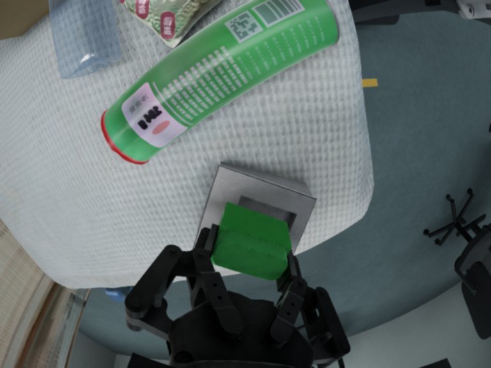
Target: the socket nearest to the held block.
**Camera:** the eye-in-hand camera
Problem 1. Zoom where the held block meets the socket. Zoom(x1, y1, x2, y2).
zoom(150, 150, 330, 330)
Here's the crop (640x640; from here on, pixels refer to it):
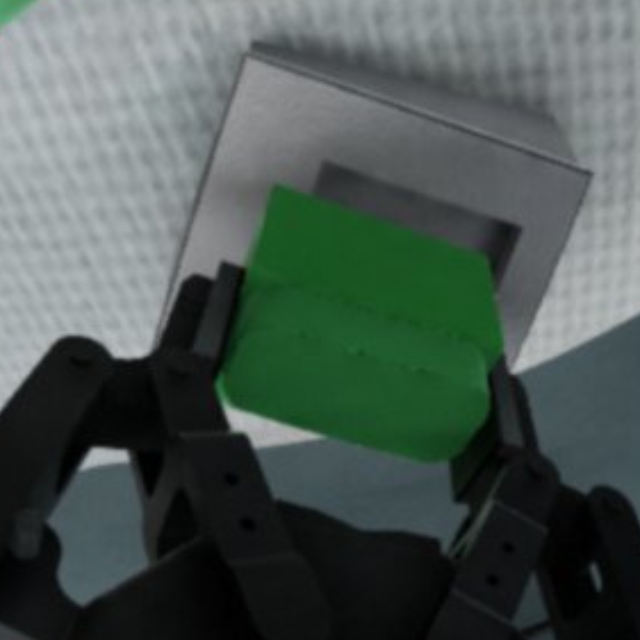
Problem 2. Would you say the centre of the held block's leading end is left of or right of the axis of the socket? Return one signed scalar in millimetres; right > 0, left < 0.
-13.1
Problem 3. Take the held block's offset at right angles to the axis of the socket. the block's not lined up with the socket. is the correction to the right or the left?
to the right
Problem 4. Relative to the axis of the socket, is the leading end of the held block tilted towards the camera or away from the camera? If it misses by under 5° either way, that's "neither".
Towards
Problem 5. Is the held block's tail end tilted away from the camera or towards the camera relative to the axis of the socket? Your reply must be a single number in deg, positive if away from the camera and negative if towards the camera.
16
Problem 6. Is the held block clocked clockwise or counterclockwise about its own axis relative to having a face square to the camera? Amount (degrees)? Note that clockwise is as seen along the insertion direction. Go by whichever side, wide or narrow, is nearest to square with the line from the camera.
17° clockwise
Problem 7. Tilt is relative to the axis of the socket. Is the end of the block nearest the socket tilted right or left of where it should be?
right
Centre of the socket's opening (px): (389, 287)
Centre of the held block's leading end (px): (344, 303)
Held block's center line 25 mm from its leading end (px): (340, 361)
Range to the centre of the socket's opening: 23.5 cm
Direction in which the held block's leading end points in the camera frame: [0.05, -0.40, 0.92]
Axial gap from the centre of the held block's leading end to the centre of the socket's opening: 14.1 mm
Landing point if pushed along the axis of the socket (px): (345, 287)
